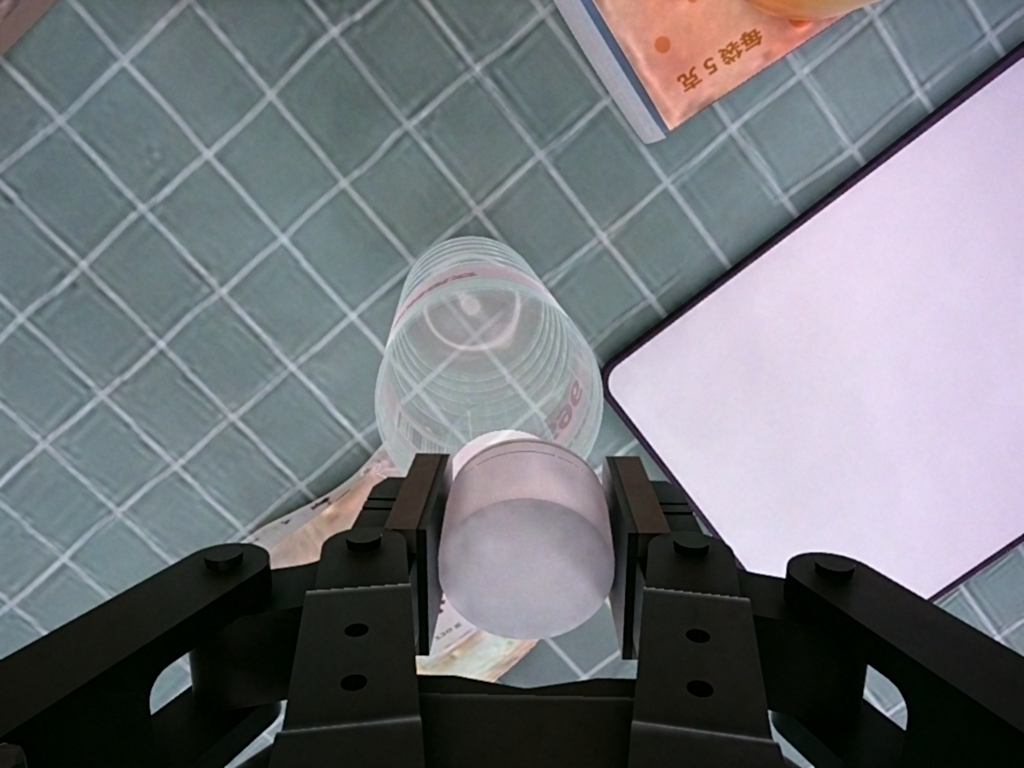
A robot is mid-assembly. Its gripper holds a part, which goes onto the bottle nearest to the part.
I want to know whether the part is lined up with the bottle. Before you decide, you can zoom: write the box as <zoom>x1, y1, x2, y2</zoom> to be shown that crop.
<zoom>380, 310, 700, 630</zoom>
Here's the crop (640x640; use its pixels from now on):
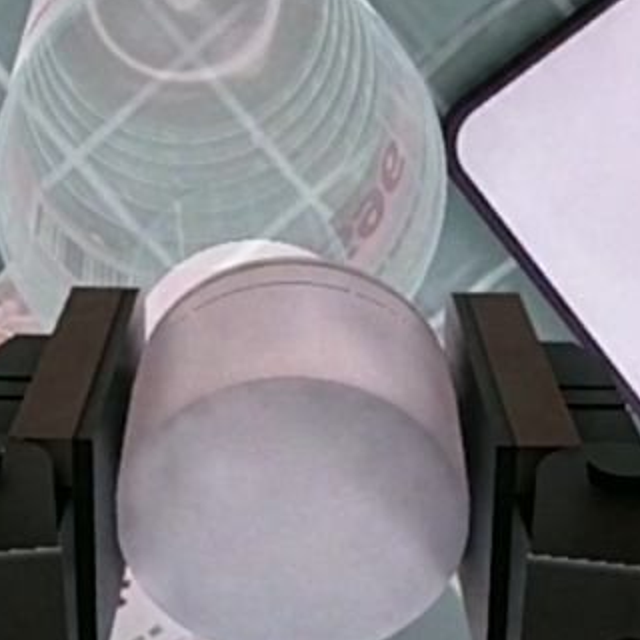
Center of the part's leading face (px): [293, 393]
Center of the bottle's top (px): [252, 356]
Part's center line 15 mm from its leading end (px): [292, 485]
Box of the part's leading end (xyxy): [136, 255, 449, 522]
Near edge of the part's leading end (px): [262, 257]
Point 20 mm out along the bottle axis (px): [268, 441]
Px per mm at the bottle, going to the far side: 8.7
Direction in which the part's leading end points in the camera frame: [0.02, -0.41, 0.91]
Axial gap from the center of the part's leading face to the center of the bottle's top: 13.3 mm
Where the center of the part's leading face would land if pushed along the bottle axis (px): [280, 340]
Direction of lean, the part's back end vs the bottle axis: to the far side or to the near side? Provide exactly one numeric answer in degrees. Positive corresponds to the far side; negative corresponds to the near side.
7
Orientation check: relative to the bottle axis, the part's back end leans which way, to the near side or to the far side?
Far side
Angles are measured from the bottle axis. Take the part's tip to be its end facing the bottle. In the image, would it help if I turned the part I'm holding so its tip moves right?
No
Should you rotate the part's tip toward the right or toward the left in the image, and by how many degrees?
Toward the left, 7°
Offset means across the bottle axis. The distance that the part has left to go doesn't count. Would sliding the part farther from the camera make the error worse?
No
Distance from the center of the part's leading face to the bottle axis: 3.4 mm
